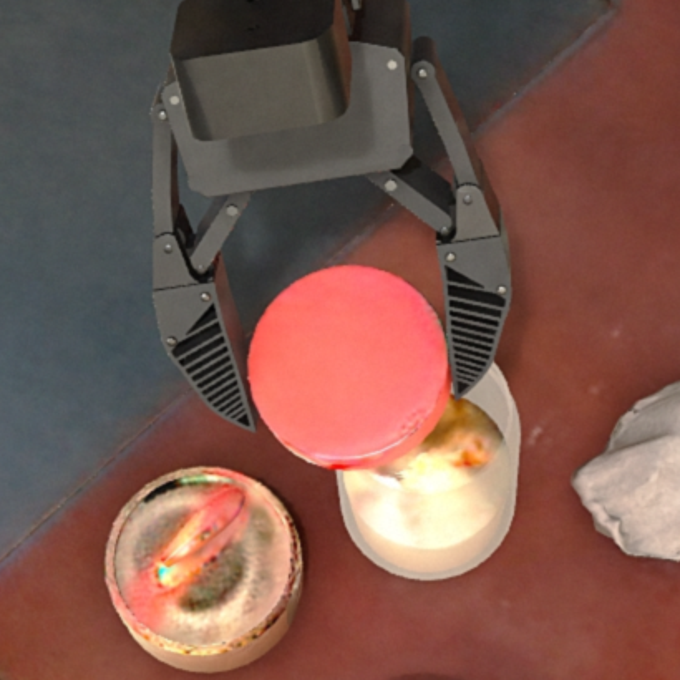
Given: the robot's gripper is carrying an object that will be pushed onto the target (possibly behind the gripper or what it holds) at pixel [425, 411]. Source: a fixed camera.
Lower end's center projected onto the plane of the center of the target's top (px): (355, 403)
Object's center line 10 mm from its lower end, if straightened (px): (351, 362)
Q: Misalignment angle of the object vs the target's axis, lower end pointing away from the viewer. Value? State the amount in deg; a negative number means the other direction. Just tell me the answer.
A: +7
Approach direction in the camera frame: [0.10, 0.31, 0.94]
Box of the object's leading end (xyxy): [254, 276, 452, 470]
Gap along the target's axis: 31.6 mm
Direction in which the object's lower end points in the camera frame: [0.19, 0.19, 0.96]
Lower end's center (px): (352, 372)
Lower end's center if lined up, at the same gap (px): (424, 381)
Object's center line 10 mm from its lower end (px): (349, 365)
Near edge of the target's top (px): (431, 494)
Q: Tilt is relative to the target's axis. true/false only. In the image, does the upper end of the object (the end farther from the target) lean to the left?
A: true
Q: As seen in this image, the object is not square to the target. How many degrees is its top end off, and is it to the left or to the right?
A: 6 degrees, to the left
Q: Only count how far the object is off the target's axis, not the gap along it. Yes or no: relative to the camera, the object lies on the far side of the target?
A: Yes
